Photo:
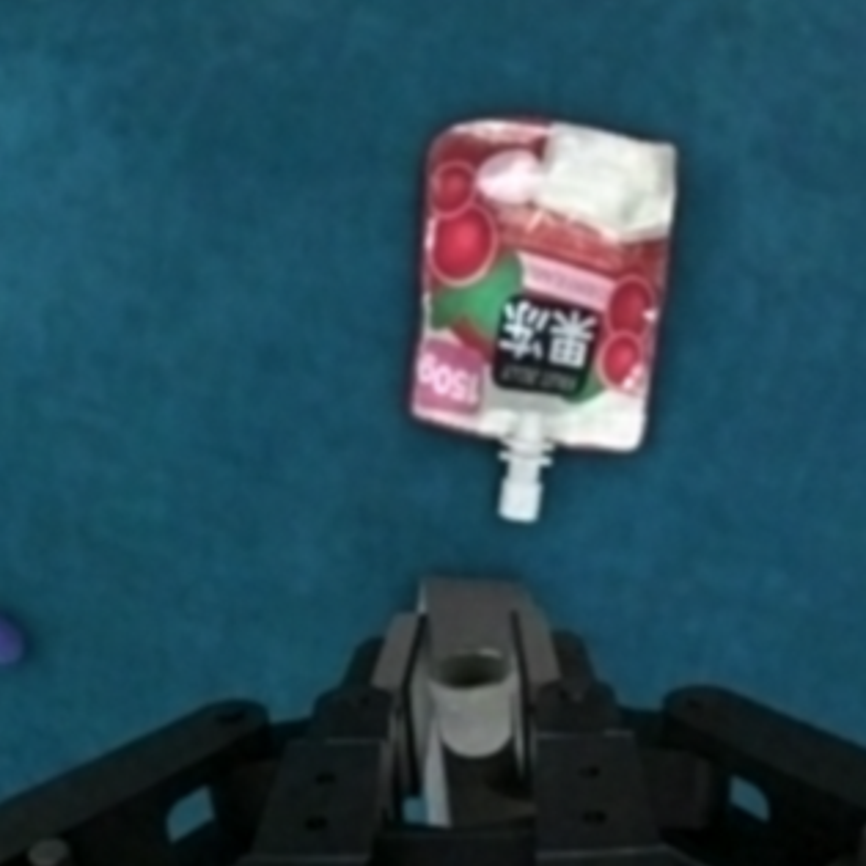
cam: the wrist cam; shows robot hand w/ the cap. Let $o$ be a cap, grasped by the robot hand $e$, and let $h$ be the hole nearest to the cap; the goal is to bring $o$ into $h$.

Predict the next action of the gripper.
Swing the cap's back end 8° right and 6° away from the camera, pivoting on its leading end. Shift the cap 11.4 mm right and 4.1 mm toward the camera. Then guide it straight in.
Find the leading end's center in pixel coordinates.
(477, 739)
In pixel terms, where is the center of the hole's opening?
(529, 774)
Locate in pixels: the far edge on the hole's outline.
(530, 749)
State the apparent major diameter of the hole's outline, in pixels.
102 px
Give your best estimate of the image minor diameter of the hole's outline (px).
52 px
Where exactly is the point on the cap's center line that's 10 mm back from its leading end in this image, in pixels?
(473, 698)
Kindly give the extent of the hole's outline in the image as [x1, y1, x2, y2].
[478, 749, 580, 802]
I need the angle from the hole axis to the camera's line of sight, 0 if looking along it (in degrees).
59°
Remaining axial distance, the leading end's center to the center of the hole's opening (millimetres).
4.7 mm
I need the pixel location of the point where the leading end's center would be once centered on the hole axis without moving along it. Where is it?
(532, 755)
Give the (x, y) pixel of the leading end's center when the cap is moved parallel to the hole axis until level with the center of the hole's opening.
(475, 758)
